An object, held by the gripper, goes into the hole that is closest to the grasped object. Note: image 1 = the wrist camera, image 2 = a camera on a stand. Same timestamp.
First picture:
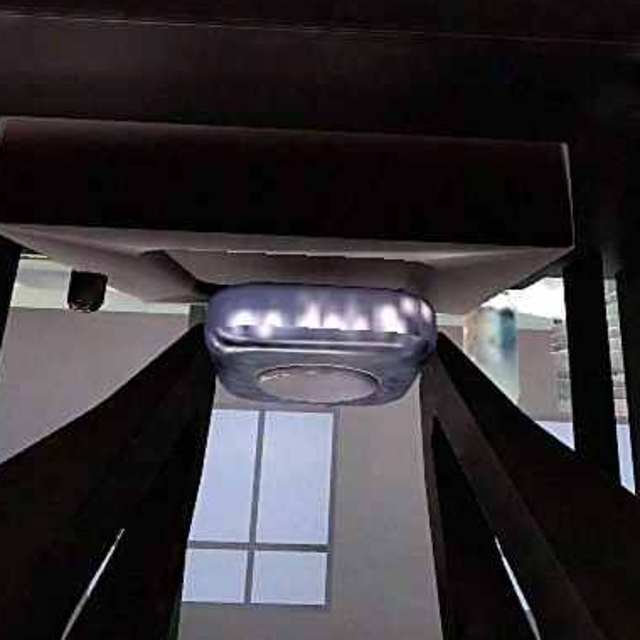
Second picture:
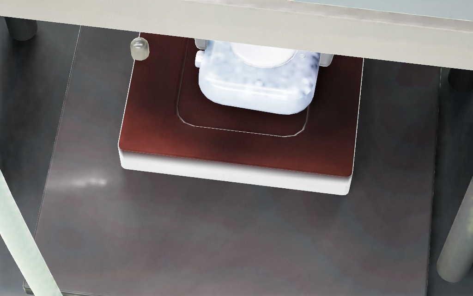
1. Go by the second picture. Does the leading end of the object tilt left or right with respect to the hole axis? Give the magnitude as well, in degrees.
Left, 2 degrees

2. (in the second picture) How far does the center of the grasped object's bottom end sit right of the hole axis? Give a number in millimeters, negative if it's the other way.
5

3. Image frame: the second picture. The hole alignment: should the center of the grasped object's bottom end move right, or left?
Left

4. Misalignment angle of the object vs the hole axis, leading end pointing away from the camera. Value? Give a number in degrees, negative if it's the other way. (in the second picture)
-13

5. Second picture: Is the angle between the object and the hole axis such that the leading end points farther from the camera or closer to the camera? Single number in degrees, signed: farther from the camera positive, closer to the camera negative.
-13

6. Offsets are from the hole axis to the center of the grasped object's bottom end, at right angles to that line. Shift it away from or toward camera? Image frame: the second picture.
Away

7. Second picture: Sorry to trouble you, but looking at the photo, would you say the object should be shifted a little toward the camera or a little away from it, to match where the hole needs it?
away
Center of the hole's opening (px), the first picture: (294, 283)
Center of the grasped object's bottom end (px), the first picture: (319, 327)
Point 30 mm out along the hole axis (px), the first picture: (283, 455)
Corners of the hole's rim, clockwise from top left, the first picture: (123, 247), (443, 261), (405, 307), (196, 298)
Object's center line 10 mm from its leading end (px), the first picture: (317, 380)
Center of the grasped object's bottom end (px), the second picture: (261, 64)
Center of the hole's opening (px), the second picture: (248, 66)
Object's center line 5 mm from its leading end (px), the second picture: (262, 54)
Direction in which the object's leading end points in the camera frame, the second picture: [-0.05, 0.64, 0.76]
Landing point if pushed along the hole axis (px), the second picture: (261, 75)
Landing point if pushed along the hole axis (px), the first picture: (322, 287)

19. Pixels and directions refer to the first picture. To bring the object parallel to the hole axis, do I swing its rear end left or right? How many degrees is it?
0 degrees

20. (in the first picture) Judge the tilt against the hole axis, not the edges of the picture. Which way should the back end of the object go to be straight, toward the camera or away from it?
Away from the camera, by 14°.
